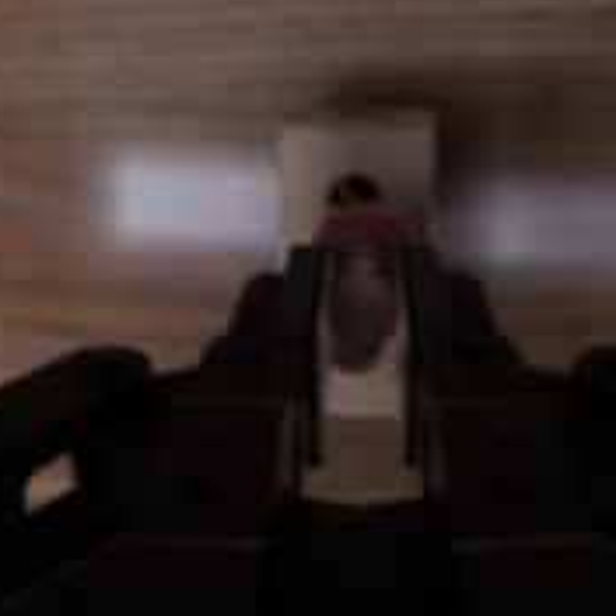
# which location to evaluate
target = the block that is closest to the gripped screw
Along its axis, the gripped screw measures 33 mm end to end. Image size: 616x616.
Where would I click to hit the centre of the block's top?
x=354, y=277
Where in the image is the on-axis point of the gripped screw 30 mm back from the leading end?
x=363, y=308
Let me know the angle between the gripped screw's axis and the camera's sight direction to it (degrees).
14°
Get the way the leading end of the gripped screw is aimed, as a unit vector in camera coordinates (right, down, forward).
[0.00, -0.06, 1.00]
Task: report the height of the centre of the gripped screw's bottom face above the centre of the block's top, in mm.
2.9 mm
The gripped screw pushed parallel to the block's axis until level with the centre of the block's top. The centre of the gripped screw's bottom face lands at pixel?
x=365, y=259
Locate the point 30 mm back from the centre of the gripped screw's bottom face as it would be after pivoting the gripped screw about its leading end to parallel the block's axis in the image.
x=345, y=313
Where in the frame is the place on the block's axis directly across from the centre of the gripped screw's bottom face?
x=352, y=282
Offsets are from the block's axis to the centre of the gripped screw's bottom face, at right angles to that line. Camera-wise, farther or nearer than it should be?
Nearer
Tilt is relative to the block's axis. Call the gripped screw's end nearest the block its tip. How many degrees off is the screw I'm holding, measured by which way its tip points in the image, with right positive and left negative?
-5°
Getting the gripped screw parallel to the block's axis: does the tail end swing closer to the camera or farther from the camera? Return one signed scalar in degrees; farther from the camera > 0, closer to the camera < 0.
+4
